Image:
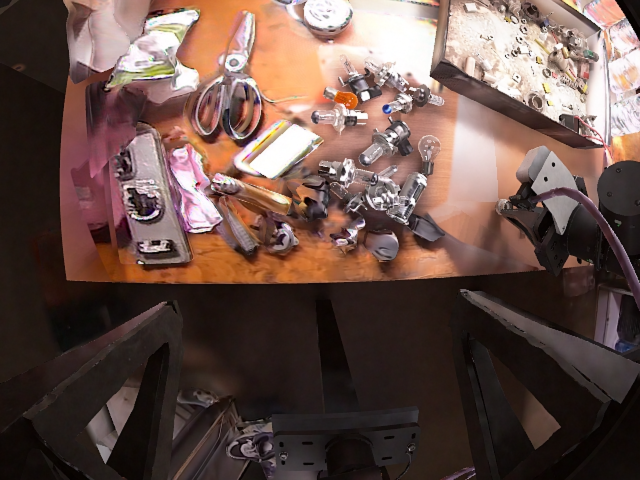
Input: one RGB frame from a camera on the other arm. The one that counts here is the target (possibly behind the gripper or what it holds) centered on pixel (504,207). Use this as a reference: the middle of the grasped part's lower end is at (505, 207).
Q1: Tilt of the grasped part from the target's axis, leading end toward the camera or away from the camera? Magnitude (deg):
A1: Hard to tell from this view: probably between 5 deg toward and 29 deg away. A closer look or another angle would help.
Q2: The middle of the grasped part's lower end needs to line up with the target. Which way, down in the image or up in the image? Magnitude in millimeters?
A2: Up, 0.7 mm
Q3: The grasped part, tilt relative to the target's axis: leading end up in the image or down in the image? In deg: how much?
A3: Unclear from this view: somewhere between 23 deg up and 11 deg down. I'd look again from closer, or from another side.
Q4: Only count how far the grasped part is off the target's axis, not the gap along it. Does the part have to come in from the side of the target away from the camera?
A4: No
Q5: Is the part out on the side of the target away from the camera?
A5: No
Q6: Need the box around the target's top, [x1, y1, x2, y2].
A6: [498, 199, 510, 215]
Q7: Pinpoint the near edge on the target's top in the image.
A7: (498, 207)
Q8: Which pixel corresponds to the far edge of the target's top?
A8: (510, 206)
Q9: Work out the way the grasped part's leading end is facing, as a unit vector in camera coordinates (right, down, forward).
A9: [-0.04, -0.07, 1.00]
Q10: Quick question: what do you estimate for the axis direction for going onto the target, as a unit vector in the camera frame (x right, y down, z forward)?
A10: [-0.03, -0.07, 1.00]
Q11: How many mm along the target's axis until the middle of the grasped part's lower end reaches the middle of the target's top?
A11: 7.0 mm
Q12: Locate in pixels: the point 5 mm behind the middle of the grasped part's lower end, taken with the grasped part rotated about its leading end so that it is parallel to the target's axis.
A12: (507, 207)
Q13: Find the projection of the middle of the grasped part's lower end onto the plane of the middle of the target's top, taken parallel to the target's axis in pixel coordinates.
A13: (502, 207)
